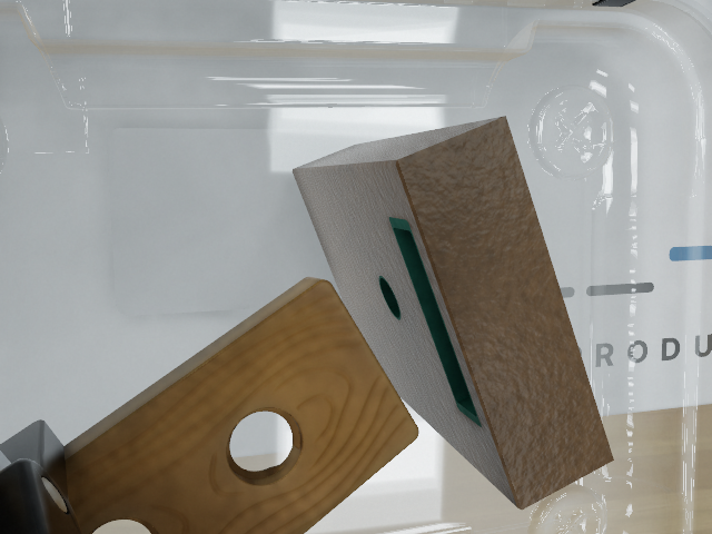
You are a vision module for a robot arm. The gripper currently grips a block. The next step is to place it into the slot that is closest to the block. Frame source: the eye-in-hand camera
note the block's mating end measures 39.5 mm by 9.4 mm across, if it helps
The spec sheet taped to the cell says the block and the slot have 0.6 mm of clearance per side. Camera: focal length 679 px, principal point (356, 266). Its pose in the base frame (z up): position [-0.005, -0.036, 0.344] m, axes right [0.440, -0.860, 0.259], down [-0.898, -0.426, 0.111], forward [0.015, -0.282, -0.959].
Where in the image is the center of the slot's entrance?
(434, 322)
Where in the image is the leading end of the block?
(368, 354)
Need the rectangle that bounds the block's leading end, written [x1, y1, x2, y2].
[311, 272, 423, 434]
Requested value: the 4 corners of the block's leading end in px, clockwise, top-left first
(311, 272), (328, 276), (423, 434), (402, 422)
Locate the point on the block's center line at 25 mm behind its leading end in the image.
(267, 431)
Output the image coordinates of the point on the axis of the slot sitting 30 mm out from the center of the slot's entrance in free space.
(299, 384)
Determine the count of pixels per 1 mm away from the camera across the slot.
1.3
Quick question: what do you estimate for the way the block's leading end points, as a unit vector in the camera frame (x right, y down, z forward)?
[0.77, -0.55, 0.30]
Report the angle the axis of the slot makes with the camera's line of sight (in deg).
74.4
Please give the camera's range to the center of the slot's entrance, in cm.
13.9 cm
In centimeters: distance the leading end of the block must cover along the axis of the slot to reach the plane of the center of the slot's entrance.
1.47 cm
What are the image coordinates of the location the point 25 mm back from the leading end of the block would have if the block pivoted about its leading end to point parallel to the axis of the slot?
(253, 407)
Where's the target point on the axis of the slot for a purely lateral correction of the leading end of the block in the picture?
(370, 352)
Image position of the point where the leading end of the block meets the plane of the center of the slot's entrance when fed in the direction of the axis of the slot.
(431, 324)
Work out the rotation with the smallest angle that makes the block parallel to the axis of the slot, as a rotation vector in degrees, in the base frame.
[-6, -7, -10]
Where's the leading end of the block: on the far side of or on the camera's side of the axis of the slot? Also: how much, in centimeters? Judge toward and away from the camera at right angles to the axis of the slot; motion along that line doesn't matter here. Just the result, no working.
0.33 cm to the far side
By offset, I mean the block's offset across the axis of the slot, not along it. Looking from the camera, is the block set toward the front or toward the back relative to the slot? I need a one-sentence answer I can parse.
It is set toward the back.
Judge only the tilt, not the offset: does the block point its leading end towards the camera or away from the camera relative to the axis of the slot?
Away
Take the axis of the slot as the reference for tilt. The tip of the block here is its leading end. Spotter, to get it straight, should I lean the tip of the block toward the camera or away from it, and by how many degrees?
Toward the camera, 5.1°
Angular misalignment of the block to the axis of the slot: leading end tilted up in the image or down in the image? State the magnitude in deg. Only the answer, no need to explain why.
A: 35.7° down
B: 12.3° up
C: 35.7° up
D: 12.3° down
B
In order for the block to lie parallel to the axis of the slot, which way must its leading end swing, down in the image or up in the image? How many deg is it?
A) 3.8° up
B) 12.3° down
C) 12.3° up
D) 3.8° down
B
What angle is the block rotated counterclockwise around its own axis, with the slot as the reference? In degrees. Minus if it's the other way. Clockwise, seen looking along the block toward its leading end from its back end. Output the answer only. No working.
-0.9
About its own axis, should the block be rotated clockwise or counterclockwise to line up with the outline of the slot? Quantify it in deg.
0.9° counterclockwise
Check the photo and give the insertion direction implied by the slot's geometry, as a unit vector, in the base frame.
[0.75, -0.66, 0.00]
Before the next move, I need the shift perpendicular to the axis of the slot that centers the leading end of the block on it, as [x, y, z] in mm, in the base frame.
[0.8, 0.9, 3.1]
